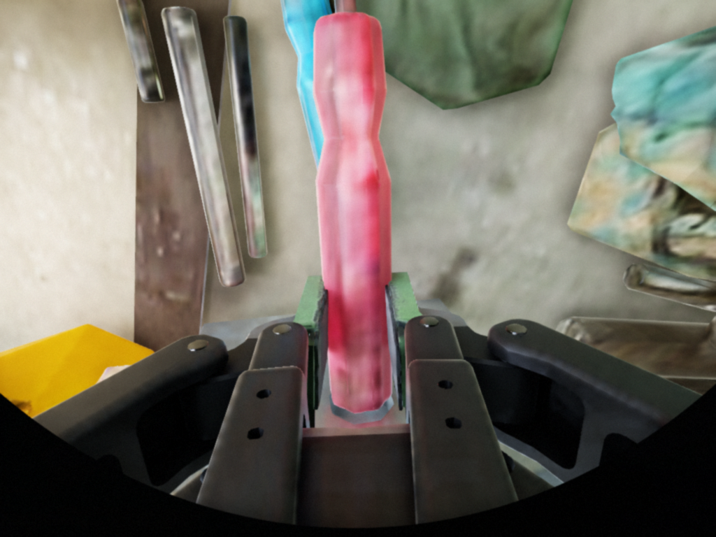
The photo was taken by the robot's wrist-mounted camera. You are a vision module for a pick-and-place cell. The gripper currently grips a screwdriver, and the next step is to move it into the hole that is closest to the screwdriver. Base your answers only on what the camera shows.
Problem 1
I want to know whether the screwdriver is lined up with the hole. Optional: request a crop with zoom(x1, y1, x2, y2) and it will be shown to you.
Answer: zoom(180, 140, 500, 460)
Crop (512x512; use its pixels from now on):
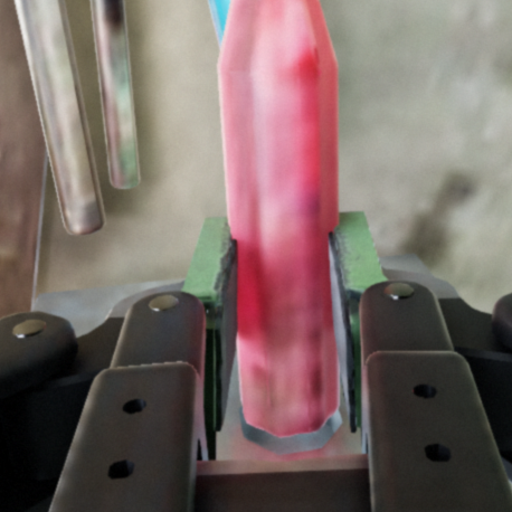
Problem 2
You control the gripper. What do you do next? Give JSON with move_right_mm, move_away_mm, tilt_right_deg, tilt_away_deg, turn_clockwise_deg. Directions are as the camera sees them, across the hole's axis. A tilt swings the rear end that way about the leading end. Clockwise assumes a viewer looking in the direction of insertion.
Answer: {"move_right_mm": -0.1, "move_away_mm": 1.6, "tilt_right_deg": 1, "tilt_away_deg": -4, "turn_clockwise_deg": 0}
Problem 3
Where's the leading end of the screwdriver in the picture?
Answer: (290, 409)
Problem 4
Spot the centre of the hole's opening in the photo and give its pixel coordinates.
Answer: (289, 415)
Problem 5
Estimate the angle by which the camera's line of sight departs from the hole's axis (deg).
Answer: 48
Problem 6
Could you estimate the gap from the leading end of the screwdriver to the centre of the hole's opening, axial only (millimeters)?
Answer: 3.1
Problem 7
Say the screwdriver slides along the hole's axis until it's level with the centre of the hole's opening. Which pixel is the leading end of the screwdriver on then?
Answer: (290, 419)
